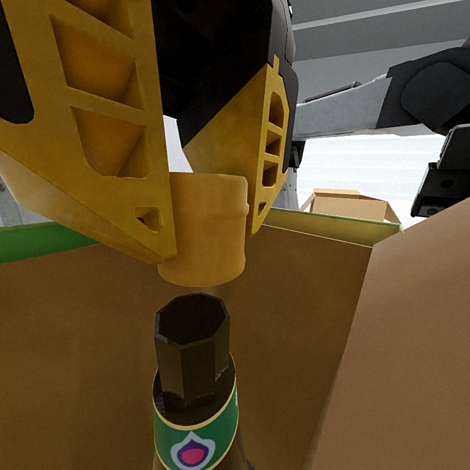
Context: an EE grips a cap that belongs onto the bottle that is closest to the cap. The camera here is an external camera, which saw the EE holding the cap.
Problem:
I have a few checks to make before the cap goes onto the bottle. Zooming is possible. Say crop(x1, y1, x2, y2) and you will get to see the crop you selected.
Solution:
crop(60, 110, 350, 400)
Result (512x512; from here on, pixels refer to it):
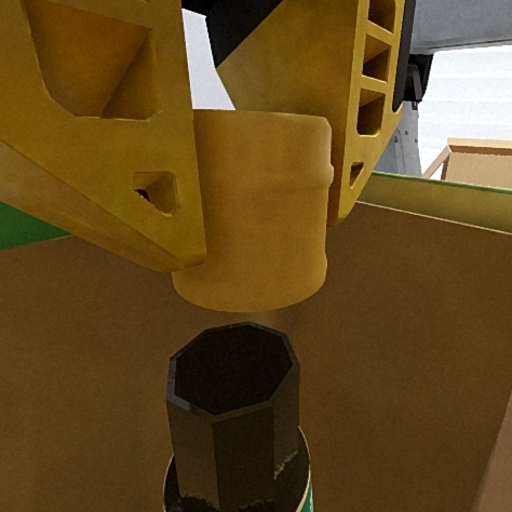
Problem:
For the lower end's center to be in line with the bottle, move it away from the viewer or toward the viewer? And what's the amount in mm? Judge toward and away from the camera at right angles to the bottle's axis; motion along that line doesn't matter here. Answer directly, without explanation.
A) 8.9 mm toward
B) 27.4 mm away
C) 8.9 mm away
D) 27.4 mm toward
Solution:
A
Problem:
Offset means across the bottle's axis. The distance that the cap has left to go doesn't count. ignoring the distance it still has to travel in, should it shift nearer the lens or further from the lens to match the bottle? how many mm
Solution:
nearer the lens, 8.9 mm
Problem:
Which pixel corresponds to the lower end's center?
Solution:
[252, 270]
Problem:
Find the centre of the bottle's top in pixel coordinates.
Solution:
[234, 360]
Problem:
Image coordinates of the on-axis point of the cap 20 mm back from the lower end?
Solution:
[252, 184]
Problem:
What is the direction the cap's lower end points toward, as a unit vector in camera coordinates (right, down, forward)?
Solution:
[-0.04, 0.96, 0.29]
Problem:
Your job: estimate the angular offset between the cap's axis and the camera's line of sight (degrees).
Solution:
64 deg
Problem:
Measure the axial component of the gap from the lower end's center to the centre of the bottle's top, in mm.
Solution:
16.9 mm
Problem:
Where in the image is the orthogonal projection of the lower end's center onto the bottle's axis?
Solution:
[231, 292]
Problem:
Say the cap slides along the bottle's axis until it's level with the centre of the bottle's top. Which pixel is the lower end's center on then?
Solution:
[254, 331]
